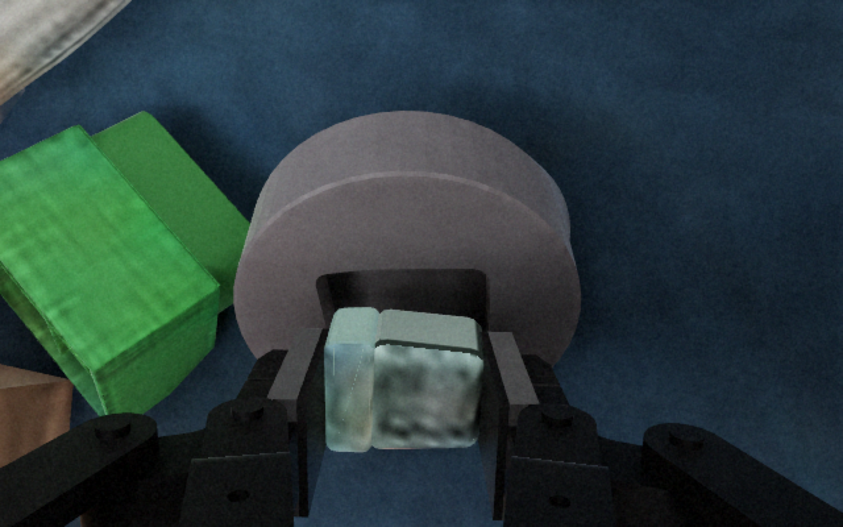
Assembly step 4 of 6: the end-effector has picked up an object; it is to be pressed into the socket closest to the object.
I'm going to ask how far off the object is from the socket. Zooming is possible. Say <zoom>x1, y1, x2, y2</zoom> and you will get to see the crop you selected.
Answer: <zoom>240, 227, 540, 527</zoom>
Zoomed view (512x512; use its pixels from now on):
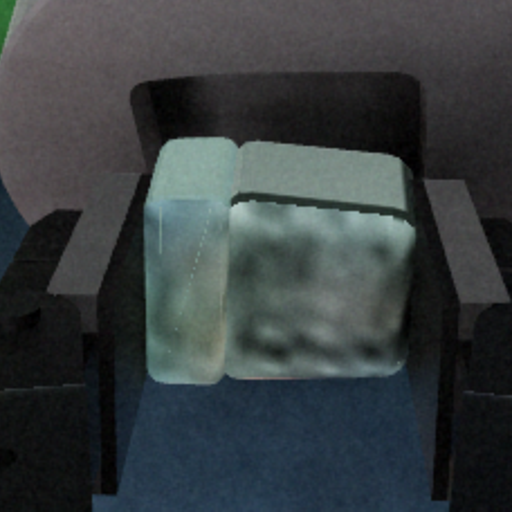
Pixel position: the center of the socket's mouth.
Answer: [286, 155]
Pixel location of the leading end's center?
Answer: [283, 223]
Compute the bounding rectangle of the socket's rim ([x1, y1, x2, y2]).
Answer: [129, 71, 426, 239]
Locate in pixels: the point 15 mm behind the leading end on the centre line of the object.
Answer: [281, 278]
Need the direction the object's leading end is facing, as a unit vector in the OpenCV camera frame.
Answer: [-0.01, -0.32, 0.95]
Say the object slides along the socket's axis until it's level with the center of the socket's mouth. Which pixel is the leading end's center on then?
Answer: [283, 186]
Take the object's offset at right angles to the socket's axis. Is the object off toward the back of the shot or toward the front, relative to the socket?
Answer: Toward the back
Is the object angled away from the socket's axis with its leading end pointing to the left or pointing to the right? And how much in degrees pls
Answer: 0°
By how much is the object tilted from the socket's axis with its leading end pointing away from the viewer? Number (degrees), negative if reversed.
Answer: 21
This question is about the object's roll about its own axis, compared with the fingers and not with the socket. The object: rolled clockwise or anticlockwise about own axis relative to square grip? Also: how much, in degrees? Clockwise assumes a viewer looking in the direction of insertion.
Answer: clockwise, 1°
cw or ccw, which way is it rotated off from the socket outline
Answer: cw
